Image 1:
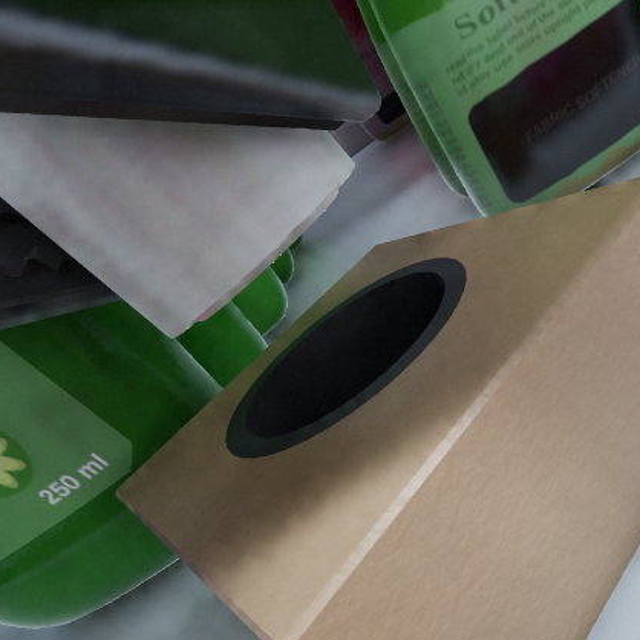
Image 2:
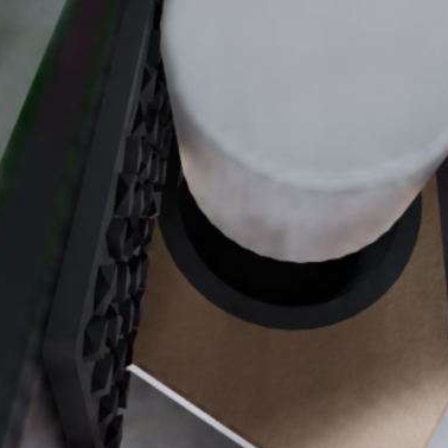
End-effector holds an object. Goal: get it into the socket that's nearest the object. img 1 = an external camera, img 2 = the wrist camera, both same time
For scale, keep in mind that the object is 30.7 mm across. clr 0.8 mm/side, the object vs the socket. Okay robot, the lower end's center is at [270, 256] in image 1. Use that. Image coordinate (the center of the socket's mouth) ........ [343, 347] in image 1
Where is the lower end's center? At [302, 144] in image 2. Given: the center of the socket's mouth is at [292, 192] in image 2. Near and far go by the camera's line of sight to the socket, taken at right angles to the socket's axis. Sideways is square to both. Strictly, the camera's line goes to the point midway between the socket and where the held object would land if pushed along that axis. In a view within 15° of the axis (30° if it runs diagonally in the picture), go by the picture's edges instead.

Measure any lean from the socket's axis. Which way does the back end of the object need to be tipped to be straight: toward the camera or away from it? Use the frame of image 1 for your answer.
The back end needs to be tipped toward the camera.
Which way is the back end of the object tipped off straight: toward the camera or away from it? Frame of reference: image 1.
The back end is tipped away from the camera.
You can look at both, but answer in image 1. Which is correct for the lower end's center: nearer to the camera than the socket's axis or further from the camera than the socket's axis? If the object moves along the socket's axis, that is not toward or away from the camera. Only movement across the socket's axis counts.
Further
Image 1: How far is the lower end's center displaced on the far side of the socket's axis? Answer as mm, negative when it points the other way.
3
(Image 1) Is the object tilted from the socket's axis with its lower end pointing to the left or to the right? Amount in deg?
Right, 5°
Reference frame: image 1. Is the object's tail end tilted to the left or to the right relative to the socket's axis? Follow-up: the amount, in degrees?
Left, 5°
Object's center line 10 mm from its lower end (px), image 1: [201, 187]
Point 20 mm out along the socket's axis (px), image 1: [228, 214]
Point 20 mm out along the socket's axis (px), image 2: [323, 151]
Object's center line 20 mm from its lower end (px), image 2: [316, 84]
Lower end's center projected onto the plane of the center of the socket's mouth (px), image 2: [283, 173]
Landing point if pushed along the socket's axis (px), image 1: [341, 340]
